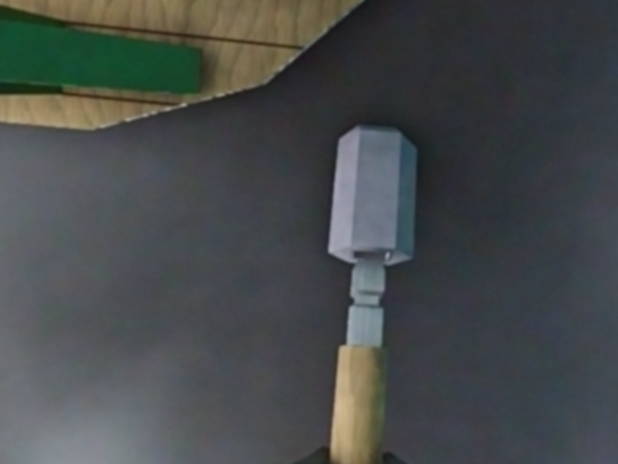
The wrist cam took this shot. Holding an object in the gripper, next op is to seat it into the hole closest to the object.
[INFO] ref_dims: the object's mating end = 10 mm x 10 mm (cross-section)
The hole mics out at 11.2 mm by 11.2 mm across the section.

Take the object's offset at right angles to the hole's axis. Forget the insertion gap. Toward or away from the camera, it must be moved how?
Away from the camera
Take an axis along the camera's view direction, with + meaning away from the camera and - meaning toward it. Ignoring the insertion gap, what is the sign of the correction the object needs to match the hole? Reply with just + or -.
+
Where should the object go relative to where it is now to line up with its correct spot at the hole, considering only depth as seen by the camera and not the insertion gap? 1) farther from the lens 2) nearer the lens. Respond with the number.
1
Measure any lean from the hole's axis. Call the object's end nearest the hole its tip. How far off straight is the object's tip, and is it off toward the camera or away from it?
3°, away from the camera
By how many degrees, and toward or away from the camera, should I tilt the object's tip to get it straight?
3 degrees, toward the camera.
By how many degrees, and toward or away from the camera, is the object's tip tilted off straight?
3 degrees, away from the camera.
